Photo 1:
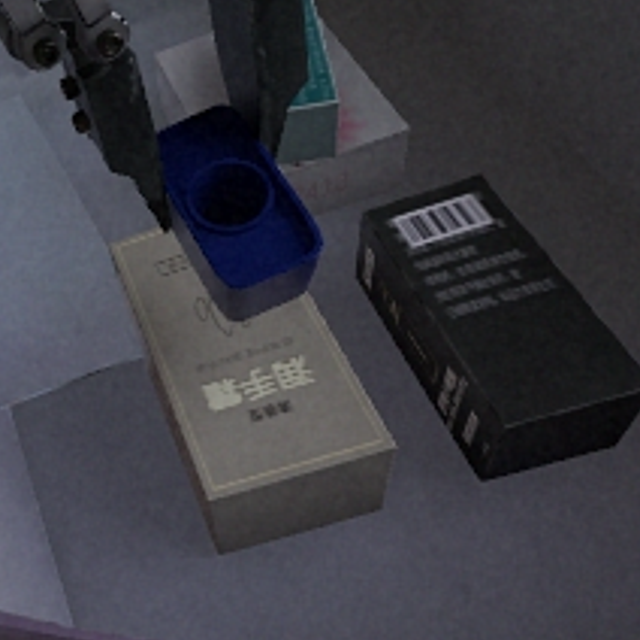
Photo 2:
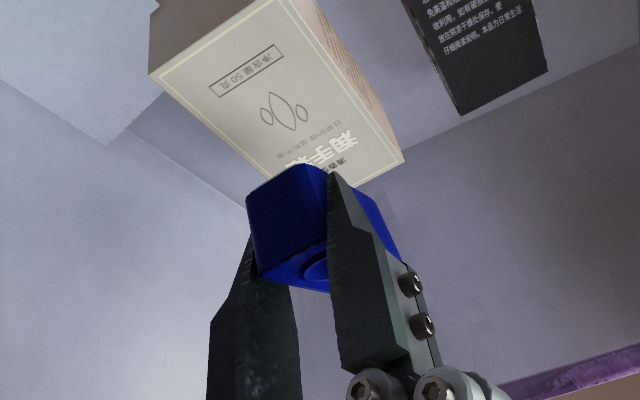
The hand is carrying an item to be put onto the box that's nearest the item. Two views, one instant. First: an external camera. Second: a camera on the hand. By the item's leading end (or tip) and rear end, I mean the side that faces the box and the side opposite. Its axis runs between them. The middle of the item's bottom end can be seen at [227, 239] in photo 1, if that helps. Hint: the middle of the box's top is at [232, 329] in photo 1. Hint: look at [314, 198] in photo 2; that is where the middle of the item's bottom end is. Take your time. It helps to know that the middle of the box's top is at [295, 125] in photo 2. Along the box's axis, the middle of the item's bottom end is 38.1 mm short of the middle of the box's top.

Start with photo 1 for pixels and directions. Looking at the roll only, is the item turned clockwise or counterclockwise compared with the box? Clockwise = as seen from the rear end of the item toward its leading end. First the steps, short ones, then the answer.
Across its leading end, its midline runs from [186, 257] to [269, 220]
Matched to the box, that would run from [184, 253] to [271, 224]
So it's rolled about 7° counterclockwise
Final answer: counterclockwise
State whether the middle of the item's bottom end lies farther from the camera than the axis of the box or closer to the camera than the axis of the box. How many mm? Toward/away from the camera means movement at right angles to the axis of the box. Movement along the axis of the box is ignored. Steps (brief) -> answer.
Photo 1: leading end at [227, 239], box at [232, 329]
Photo 2: leading end at [314, 198], box at [295, 125]
Let g be the gap along the axis, d the offset away from photo 1's camera, and s the offset to the right in photo 1
s ≈ 0.9 mm
In photo 1 it looks 23.9 mm out along the axis: 0.53 g + 0.85 d = 23.9
In photo 2 it looks 22.8 mm out along the axis: 0.68 g - 0.73 d - 0.08 s = 22.8
Solving: g = 38.2 mm, d = 4.3 mm
Final answer: farther, 4.3 mm
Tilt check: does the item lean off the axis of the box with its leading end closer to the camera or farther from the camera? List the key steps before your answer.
If it were straight, the item would be seen about 38° from end-on
It's seen about 27° from end-on
Its rear end leans 38 - 27 = 11° closer to the camera, so its leading end points farther from the camera
Final answer: farther
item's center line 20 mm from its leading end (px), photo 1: [228, 200]
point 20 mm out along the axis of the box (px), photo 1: [228, 291]
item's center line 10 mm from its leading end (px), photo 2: [324, 226]
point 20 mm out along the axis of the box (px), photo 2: [305, 165]
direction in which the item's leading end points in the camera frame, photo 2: [-0.28, -0.84, 0.46]
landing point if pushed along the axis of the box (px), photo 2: [295, 116]
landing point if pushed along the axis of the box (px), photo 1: [234, 317]
